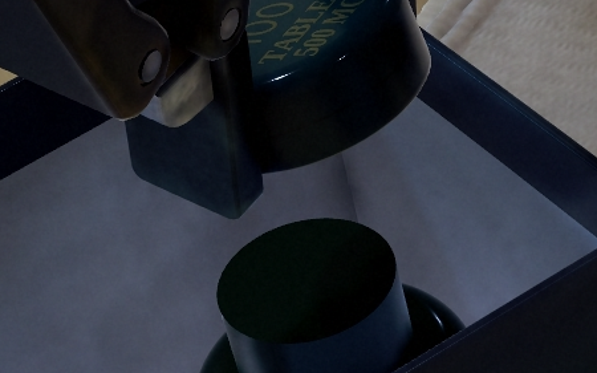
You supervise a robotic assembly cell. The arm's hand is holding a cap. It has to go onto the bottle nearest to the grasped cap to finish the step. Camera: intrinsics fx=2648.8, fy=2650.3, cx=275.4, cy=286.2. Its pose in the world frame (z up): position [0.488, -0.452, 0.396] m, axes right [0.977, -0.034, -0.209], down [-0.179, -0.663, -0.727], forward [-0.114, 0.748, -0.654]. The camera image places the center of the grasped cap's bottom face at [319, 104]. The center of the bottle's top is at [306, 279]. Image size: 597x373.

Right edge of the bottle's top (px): [395, 255]
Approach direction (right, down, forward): [0.21, 0.73, 0.65]
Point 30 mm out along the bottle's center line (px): [268, 142]
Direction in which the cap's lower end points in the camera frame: [0.39, 0.78, 0.48]
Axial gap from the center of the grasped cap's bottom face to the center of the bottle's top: 30.7 mm
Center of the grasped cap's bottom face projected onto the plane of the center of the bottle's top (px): [355, 244]
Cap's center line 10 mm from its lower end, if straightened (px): [306, 55]
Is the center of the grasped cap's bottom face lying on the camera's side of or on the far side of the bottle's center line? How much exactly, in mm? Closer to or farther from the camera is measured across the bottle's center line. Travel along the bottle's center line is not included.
5.5 mm to the far side
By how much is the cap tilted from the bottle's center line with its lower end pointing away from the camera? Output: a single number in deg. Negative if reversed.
-11.4
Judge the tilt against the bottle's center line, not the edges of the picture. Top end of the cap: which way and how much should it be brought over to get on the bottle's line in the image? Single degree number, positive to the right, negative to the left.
9.5°
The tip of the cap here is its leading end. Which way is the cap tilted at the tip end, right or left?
Right
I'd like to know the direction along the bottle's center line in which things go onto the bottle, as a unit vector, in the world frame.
[0.00, 0.00, -1.00]
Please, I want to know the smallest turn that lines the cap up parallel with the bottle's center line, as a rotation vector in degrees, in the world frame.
[10, 11, 0]
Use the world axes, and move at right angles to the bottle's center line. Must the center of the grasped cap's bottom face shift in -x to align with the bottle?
Yes
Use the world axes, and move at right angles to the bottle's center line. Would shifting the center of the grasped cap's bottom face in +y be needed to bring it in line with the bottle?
No
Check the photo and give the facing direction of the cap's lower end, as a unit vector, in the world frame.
[0.19, -0.17, -0.97]
